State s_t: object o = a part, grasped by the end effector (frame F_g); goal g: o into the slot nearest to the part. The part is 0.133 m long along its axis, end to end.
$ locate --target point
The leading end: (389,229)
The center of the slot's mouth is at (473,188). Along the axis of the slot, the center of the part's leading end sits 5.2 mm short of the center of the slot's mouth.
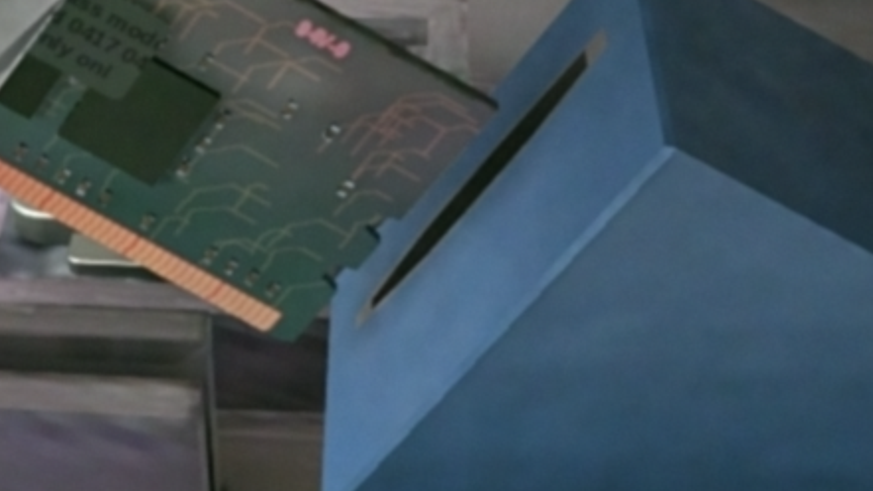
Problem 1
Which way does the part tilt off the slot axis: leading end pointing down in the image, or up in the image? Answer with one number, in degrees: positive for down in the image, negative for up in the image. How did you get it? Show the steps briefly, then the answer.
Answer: Leading end at (389,229)
30 mm back along its center line: (82,59)
If it were straight, that would be at (78,66)
The difference has a component of 7.8 px up in the image
At about 12.08 px/mm, that's 7.8 / 12.08 = 0.6 mm
Its back end leans asin(0.6 / 30) = 1° that way, so its leading end points down in the image
Answer: 1
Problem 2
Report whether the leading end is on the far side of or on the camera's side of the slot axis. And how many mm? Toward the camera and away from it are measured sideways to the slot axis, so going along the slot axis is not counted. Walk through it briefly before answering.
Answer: Leading end at (389,229), slot at (473,188)
Gap along the axis ≈ 5.2 mm
Pushed straight in, it lands at (442,257)
Its miss has a component of 5.7 px towards the camera
Scale that way ≈ 4.27 px/mm
Offset = 5.7 / 4.27 = 1.3 mm
Answer: 1.3 mm to the camera's side
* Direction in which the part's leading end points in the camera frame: [0.87, 0.48, 0.11]
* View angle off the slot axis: 70°
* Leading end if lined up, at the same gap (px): (420,161)
